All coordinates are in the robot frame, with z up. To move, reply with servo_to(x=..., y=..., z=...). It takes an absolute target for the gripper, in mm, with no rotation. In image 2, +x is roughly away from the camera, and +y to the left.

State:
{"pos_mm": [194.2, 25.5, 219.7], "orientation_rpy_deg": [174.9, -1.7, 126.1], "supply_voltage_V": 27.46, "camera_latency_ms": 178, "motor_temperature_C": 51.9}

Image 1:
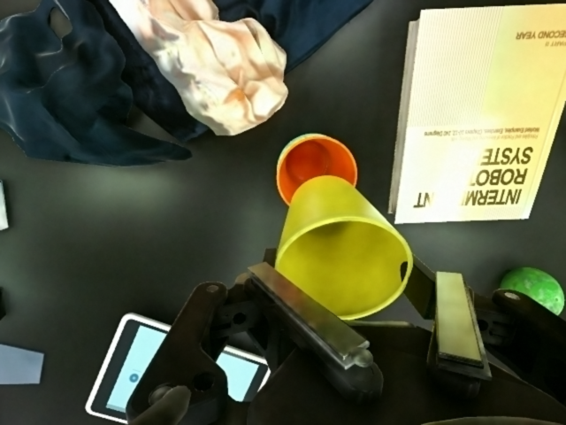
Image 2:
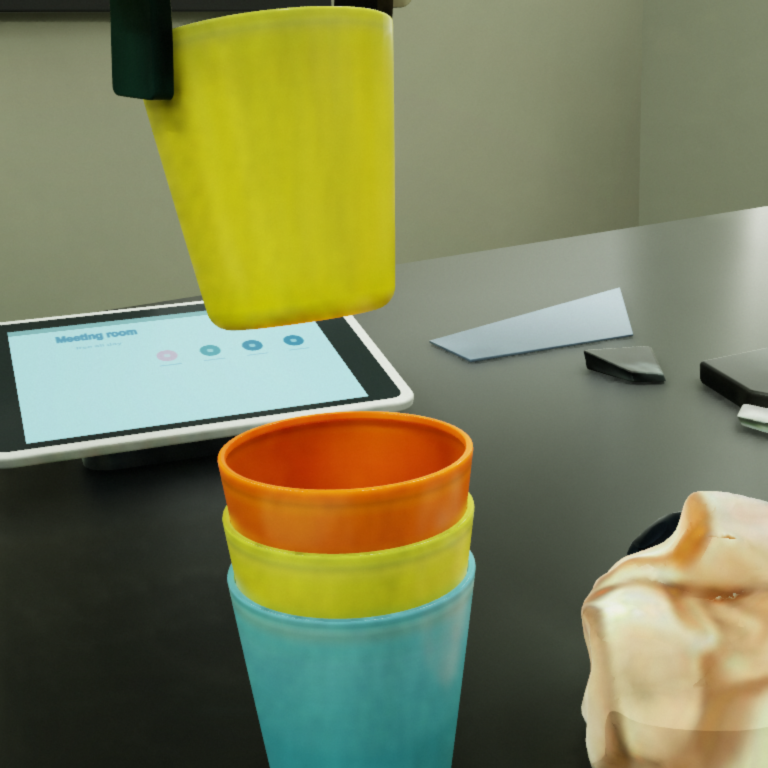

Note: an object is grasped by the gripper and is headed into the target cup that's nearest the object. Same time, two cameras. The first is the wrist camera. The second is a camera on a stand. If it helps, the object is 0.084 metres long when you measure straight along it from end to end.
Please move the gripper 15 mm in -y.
servo_to(x=194.2, y=10.5, z=219.7)
